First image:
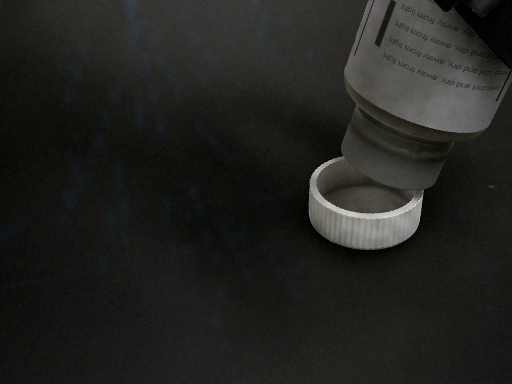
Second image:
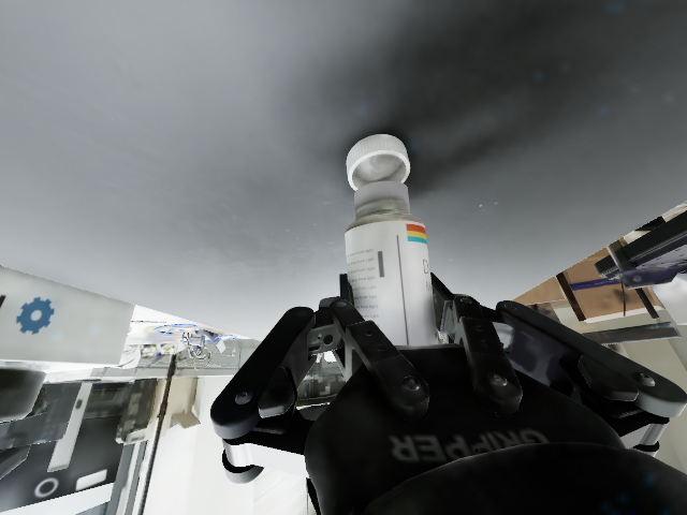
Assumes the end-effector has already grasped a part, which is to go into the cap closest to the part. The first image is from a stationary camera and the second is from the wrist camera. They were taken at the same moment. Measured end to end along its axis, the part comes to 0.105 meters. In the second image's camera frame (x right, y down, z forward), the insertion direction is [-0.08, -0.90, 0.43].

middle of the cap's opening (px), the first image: [366, 183]
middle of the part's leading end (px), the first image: [388, 161]
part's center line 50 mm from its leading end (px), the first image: [445, 26]
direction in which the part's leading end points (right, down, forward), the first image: [-0.25, 0.81, 0.53]
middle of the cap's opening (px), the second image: [378, 175]
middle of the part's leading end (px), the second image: [380, 193]
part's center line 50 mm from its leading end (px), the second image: [387, 268]
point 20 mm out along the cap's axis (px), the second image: [383, 200]
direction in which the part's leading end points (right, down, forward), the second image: [-0.06, -0.98, 0.16]
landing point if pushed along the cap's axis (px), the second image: [378, 184]
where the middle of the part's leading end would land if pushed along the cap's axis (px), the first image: [386, 179]
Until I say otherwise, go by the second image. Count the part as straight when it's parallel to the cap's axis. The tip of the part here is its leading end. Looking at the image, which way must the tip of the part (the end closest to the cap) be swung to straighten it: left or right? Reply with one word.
left
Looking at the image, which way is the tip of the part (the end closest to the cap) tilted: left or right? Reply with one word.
right
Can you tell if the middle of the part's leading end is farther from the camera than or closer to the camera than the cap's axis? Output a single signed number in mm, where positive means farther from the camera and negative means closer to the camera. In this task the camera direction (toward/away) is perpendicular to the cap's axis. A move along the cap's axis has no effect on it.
8.0
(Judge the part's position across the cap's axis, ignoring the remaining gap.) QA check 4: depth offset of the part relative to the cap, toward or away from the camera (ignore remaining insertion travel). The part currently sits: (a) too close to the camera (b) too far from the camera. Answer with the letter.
b
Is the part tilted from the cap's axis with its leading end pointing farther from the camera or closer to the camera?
closer
